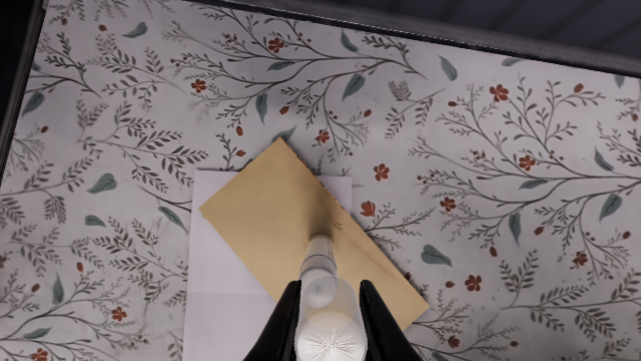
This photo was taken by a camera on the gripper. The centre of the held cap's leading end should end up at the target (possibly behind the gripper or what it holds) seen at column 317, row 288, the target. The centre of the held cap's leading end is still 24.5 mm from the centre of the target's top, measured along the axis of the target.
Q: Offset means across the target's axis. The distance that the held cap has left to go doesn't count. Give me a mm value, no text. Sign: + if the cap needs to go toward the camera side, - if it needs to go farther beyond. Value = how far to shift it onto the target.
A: -4.5
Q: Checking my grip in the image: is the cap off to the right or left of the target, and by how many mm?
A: Right, 6.1 mm
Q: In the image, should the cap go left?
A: Yes
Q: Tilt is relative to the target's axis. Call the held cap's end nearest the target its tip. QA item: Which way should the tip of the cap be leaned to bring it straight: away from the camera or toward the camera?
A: The tip should be leaned 5° away from the camera.
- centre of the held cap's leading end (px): (329, 302)
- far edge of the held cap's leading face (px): (328, 330)
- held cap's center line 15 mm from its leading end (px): (330, 325)
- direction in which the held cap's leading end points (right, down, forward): [0.02, -0.04, 1.00]
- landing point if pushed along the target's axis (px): (328, 281)
